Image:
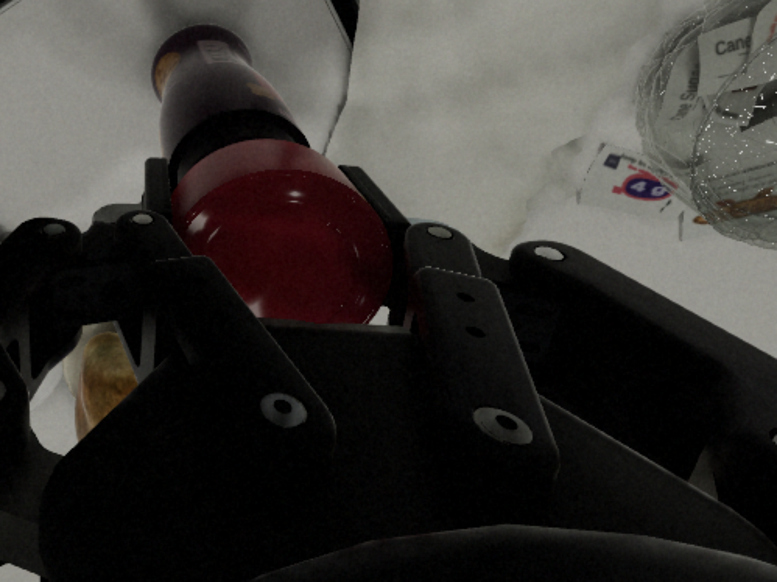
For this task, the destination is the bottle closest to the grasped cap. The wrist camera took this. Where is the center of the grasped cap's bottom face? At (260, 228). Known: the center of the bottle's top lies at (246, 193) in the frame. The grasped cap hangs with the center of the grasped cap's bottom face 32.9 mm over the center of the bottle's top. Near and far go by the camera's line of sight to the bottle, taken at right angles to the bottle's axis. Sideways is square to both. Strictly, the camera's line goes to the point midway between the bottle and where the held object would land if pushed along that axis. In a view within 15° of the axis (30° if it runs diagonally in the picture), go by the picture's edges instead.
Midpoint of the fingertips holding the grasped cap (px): (246, 187)

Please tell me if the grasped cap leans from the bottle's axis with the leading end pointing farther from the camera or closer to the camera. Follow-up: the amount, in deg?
Farther, 10 degrees

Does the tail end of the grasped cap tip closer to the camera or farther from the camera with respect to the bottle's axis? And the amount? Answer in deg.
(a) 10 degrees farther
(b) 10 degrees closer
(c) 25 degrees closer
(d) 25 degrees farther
b
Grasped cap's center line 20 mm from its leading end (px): (276, 270)
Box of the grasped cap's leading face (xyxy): [164, 138, 360, 310]

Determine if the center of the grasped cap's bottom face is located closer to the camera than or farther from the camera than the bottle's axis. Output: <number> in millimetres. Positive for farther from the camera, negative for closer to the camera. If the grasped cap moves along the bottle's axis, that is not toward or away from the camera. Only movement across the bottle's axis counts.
-12

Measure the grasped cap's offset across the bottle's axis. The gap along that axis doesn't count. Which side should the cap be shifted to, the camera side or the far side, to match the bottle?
The far side, 12 mm.
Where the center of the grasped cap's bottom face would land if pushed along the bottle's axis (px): (235, 163)
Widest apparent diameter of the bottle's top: 135 px
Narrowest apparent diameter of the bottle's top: 108 px
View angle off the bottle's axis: 36 degrees
